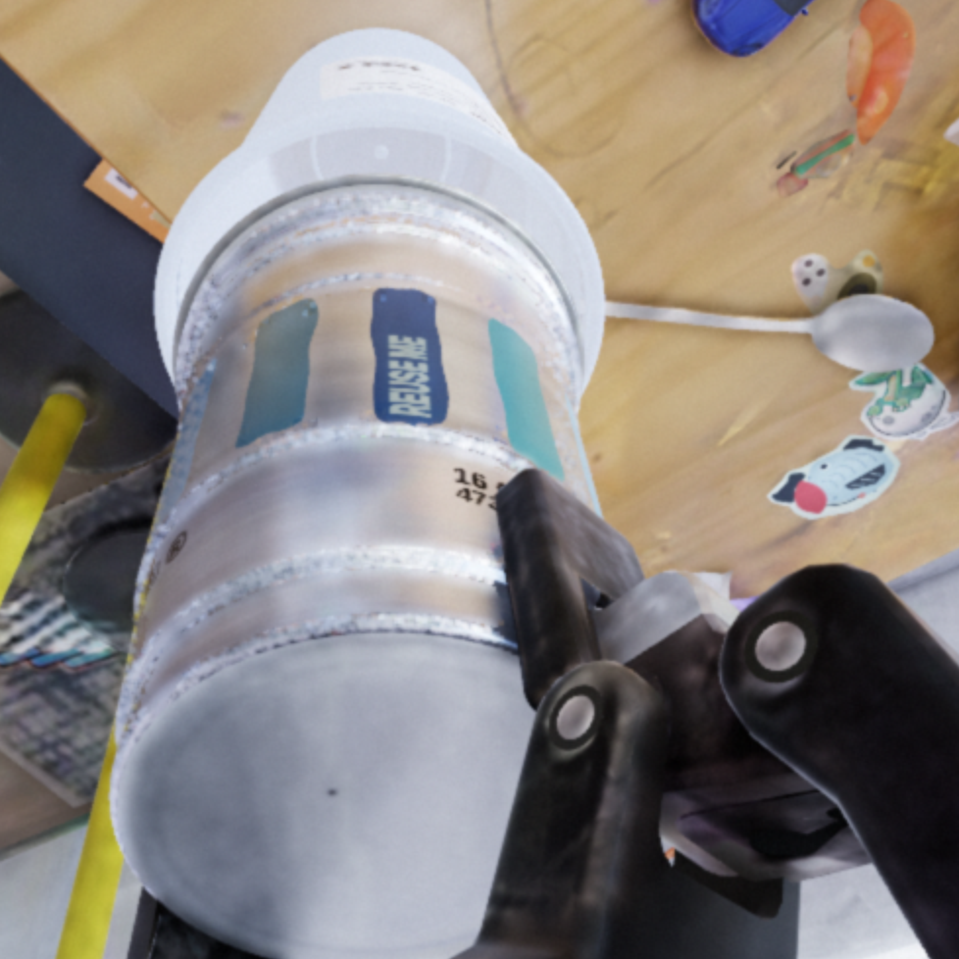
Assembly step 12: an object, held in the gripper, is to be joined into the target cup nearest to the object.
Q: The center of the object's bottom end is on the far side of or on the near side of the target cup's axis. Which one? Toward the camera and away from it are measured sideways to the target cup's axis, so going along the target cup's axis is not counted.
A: Near side
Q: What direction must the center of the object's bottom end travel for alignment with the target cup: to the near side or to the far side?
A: Far side
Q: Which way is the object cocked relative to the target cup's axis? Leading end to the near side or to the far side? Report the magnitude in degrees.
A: Far side, 6°
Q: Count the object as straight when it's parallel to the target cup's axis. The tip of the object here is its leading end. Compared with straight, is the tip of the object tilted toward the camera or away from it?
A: The tip is tilted 6° away from the camera.
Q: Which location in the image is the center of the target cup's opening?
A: (383, 336)
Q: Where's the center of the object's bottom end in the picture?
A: (381, 378)
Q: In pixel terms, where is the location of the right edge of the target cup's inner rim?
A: (593, 336)
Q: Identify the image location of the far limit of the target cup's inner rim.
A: (385, 498)
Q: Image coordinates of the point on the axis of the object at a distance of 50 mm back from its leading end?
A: (381, 496)
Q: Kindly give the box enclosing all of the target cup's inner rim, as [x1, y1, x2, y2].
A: [167, 121, 593, 498]
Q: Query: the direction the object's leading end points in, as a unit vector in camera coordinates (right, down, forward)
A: [-0.06, -0.53, 0.85]
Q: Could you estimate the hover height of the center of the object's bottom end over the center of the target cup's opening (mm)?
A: 26.9 mm
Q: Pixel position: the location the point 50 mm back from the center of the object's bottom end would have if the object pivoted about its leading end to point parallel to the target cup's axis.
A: (383, 519)
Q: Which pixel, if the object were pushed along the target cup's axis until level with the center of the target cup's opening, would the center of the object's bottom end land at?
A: (381, 321)
